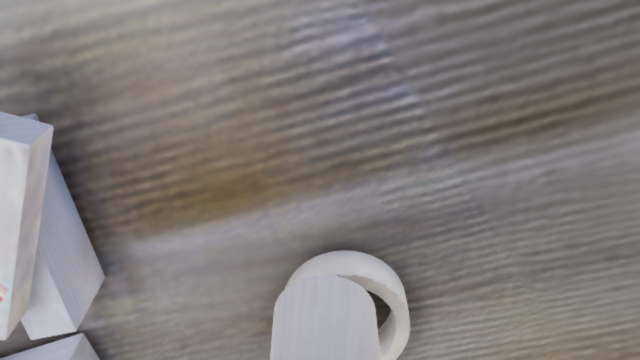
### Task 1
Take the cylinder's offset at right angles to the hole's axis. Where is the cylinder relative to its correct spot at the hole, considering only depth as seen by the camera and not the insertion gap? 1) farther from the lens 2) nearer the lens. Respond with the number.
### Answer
2
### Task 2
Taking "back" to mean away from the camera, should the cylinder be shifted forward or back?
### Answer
back
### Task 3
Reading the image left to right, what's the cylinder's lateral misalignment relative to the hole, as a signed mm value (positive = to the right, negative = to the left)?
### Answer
-6.2 mm
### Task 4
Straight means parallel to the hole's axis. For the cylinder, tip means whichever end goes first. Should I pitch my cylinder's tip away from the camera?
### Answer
Yes.
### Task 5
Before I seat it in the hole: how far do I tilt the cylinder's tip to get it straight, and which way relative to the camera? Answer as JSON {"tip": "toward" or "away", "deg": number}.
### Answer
{"tip": "away", "deg": 7.3}
